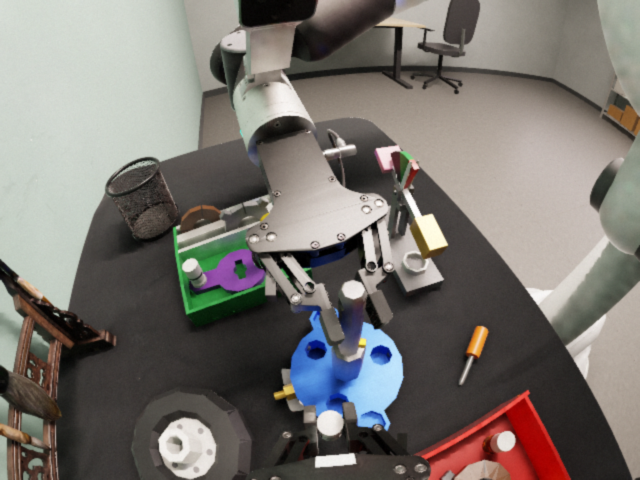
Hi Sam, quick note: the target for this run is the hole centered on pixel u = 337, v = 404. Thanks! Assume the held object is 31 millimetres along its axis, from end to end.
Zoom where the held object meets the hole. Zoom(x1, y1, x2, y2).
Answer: zoom(250, 340, 390, 480)
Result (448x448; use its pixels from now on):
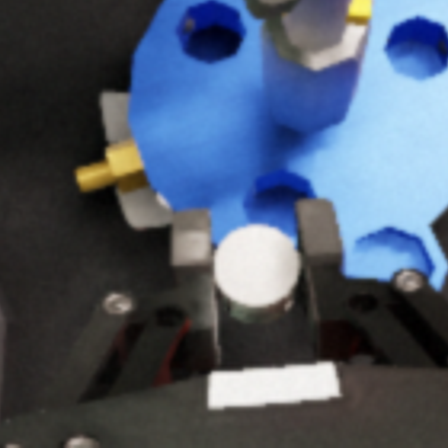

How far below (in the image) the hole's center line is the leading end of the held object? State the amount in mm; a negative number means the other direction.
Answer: 24.5

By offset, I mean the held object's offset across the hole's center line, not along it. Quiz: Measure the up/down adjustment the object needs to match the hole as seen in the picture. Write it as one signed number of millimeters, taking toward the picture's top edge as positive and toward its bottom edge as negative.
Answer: +24.5 mm
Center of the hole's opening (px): [281, 204]
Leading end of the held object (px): [257, 288]
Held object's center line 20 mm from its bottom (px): [257, 274]
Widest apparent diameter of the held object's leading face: 77 px
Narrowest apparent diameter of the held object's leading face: 71 px

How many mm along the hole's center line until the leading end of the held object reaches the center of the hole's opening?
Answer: Unclear when looking along the axis: probably 9 to 35 mm. A side view would help.
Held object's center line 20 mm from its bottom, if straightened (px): [255, 279]
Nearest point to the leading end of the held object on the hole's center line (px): [281, 191]
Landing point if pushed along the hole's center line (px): [258, 295]
